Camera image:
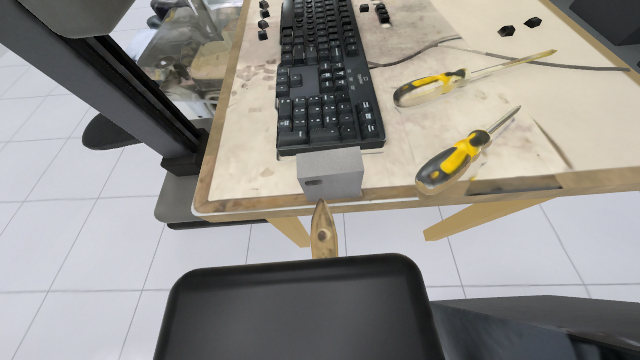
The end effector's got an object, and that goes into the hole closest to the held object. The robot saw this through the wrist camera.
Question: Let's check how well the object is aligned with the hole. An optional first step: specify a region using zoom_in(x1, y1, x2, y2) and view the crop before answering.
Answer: zoom_in(270, 170, 370, 270)
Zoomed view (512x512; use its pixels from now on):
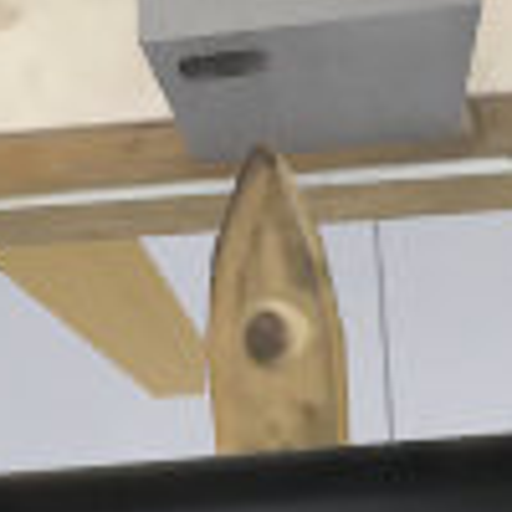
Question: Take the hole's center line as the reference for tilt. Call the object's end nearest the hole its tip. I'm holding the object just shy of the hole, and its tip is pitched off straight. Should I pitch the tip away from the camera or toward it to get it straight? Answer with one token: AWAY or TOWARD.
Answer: AWAY
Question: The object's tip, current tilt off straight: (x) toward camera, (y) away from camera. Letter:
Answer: x
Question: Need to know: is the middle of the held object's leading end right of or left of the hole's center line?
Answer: Right
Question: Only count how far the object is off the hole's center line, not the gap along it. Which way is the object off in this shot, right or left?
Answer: It's off to the right.
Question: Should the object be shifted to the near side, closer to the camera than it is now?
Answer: Yes
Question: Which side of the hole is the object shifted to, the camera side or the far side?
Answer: The far side, 8.9 mm.
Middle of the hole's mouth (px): (225, 65)
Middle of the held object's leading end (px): (261, 144)
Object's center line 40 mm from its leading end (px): (279, 382)
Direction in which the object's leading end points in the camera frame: [-0.07, -0.92, 0.38]
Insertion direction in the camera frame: [-0.08, -0.89, 0.45]
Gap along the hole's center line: 11.7 mm
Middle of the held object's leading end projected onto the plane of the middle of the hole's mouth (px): (256, 84)
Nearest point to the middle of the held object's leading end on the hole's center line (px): (230, 127)
